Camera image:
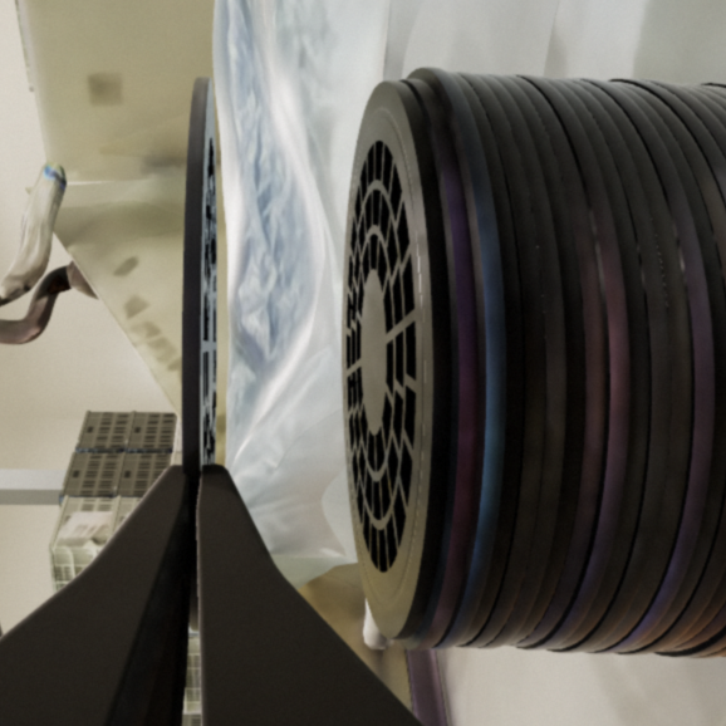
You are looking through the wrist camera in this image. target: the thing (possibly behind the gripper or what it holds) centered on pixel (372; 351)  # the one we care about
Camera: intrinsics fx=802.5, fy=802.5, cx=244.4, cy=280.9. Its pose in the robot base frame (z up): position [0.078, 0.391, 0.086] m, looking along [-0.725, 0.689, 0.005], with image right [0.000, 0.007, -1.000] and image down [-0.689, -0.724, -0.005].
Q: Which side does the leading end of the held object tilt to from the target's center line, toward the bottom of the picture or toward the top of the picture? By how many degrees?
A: up, 0.2 deg

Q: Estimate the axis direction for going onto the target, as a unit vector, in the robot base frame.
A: [0.00, 0.00, -1.00]

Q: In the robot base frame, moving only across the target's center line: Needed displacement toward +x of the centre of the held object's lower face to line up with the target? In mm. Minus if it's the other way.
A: 0.0

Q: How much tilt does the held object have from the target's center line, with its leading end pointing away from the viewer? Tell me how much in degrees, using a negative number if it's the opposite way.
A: 1.0

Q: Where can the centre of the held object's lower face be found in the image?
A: (211, 346)

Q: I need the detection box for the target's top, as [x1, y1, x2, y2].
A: [341, 81, 432, 640]

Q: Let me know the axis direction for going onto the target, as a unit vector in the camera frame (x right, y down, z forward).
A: [1.00, 0.01, -0.01]

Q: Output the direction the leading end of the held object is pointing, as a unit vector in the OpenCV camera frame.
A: [1.00, 0.00, 0.01]

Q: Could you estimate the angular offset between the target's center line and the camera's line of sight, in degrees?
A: 81.3 deg

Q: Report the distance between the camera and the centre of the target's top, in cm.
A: 15.5 cm

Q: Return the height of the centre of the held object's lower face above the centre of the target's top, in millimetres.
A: 30.6 mm

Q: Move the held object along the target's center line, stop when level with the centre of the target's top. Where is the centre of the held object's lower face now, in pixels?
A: (371, 347)

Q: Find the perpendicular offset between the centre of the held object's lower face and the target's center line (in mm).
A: 1.1 mm
